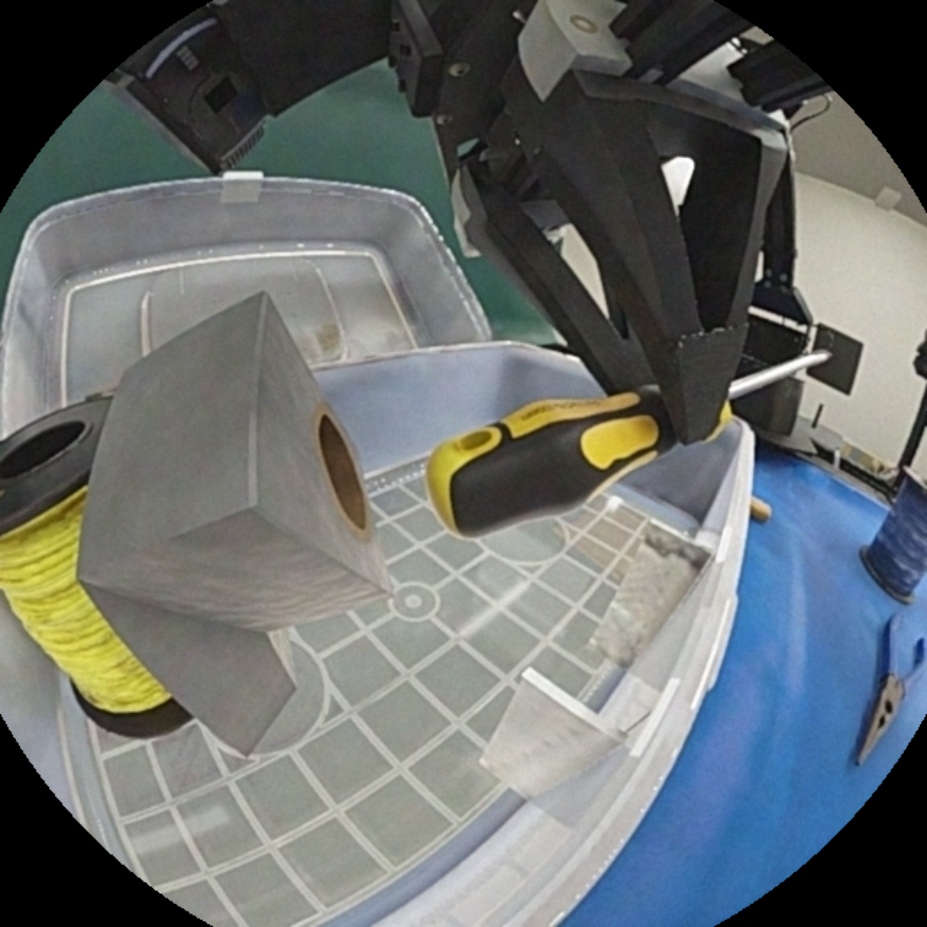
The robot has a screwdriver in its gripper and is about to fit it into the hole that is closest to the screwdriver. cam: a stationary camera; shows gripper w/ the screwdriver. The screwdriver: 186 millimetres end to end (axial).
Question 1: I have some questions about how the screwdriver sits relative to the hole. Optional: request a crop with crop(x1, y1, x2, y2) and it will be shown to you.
crop(150, 230, 680, 760)
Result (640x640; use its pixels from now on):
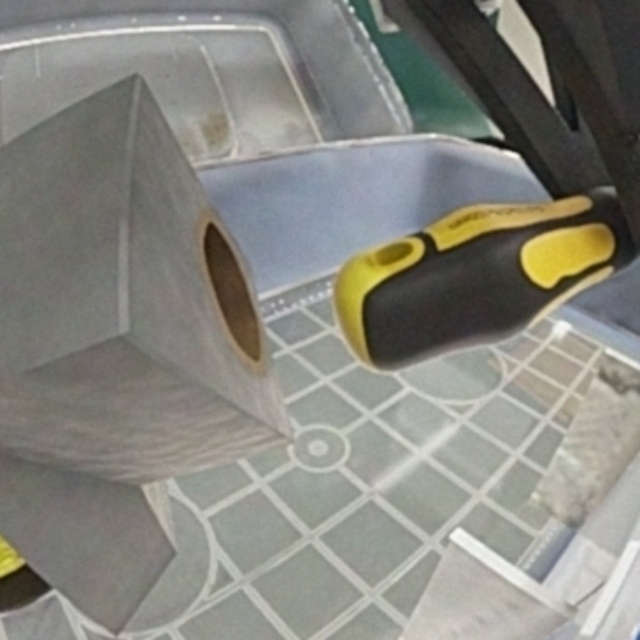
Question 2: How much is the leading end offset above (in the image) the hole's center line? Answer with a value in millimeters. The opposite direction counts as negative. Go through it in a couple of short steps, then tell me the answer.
Leading end at (337, 326), hole at (233, 291)
Gap along the axis ≈ 15.6 mm
Pushed straight in, it lands at (262, 352)
Its miss has a component of 67.0 px down in the image
Scale that way ≈ 5.31 px/mm
Offset = 67.0 / 5.31 = 12.6 mm
Answer: -12.6
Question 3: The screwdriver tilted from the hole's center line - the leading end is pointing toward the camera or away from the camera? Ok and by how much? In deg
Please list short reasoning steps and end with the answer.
If it were straight, the screwdriver would be seen about 88° from end-on
It's seen about 88° from end-on
Its back end leans 88 - 88 = 0°
Answer: 0 degrees
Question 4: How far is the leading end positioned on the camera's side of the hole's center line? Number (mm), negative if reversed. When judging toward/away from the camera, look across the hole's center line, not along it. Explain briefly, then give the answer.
Leading end at (337, 326), hole at (233, 291)
Gap along the axis ≈ 15.6 mm
Pushed straight in, it lands at (262, 352)
Its miss has a component of 7.3 px away from the camera
Scale that way ≈ 1.15 px/mm
Offset = 7.3 / 1.15 = 6.3 mm
Answer: -6.3
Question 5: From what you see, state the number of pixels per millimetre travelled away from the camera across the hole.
1.3
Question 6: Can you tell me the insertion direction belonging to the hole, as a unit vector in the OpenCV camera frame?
[-0.94, 0.33, -0.09]
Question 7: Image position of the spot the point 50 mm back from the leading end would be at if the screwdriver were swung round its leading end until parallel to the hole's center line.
(560, 246)
